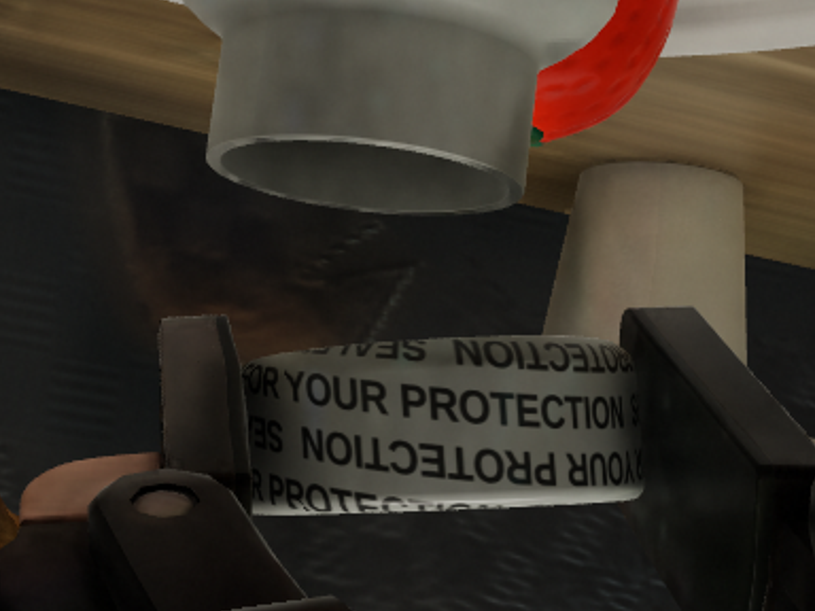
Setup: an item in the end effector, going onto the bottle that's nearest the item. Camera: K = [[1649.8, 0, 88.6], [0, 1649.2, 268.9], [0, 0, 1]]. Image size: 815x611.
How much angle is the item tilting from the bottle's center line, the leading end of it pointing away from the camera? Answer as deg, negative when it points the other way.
-2
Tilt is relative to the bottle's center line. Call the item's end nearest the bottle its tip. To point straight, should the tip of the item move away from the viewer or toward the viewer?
away
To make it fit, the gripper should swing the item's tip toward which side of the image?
Right
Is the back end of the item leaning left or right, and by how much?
Right, 11°
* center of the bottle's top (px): [362, 179]
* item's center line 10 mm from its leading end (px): [433, 454]
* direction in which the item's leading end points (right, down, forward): [-0.04, -0.99, 0.14]
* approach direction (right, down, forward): [0.15, -0.98, 0.15]
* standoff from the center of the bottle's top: 16 mm
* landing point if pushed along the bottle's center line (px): [445, 195]
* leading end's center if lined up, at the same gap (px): [341, 339]
